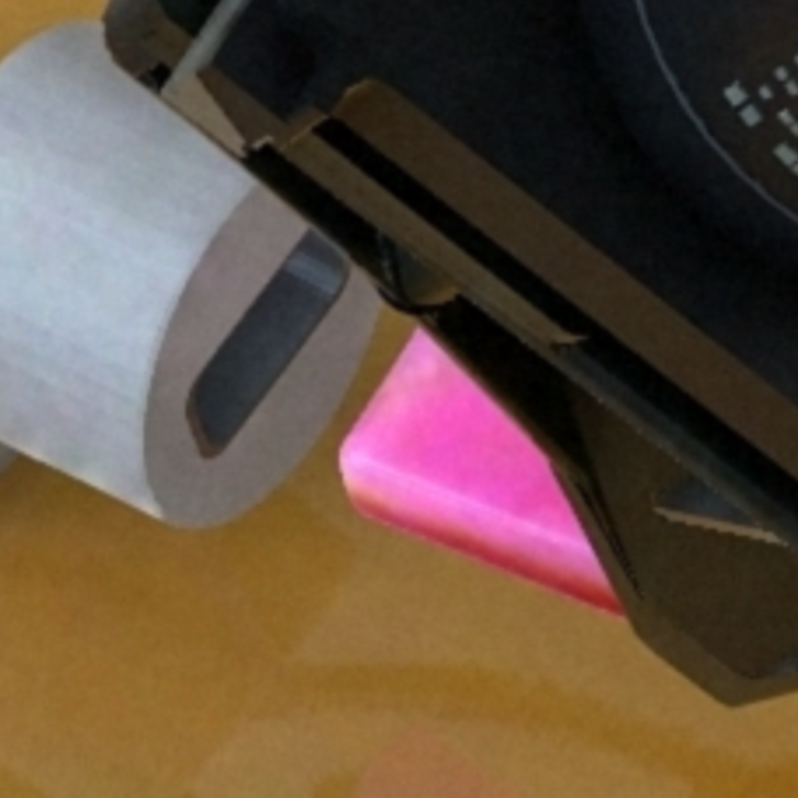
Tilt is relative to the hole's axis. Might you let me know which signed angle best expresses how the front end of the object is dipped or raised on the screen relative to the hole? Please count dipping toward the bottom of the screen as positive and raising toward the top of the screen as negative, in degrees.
+3°
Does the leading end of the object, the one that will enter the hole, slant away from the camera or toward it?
toward
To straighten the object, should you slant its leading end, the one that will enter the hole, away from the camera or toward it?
away
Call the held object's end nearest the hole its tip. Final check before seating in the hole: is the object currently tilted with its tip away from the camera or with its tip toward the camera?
It is tilted with its tip 4° toward the camera.
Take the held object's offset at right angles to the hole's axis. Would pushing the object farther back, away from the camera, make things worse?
No
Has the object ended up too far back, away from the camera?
No
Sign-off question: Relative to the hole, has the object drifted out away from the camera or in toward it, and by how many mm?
In toward the camera, 3 mm
